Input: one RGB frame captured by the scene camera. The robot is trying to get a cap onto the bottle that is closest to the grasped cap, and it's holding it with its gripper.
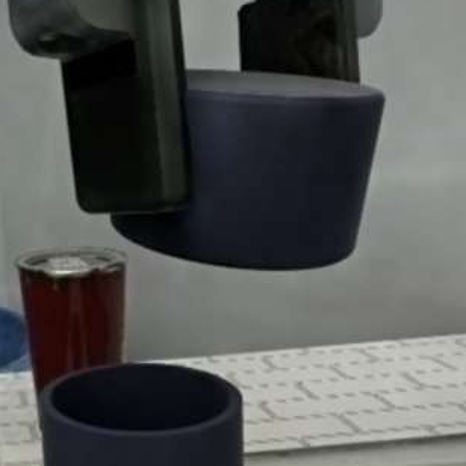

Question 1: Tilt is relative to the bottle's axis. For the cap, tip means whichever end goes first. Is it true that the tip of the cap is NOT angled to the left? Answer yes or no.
no
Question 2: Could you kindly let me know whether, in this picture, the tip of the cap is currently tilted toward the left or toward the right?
The tip is tilted toward the left.
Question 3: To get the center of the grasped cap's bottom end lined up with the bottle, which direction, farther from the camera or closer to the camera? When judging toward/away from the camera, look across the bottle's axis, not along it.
closer
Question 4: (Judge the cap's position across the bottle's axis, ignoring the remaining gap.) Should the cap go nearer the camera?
Yes
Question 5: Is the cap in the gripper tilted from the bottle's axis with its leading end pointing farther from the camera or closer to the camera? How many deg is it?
7.2° farther
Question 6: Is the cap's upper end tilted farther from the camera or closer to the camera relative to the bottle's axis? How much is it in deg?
7.2° closer
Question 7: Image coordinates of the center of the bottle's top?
(138, 394)
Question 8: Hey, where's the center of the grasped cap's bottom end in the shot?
(226, 232)
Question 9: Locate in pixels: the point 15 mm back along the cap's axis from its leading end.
(238, 151)
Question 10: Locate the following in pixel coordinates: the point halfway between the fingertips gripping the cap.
(226, 205)
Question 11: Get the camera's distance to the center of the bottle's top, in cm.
14.6 cm
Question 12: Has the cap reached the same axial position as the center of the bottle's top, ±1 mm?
no
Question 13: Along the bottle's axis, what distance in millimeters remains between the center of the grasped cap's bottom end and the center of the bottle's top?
29 mm
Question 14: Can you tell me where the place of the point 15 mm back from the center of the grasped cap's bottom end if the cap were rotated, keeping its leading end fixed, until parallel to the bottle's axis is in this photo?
(224, 150)
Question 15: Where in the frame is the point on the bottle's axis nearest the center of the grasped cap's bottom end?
(131, 243)
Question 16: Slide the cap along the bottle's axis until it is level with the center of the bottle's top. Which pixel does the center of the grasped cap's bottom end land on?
(229, 380)
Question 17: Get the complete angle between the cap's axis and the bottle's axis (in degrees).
10.9
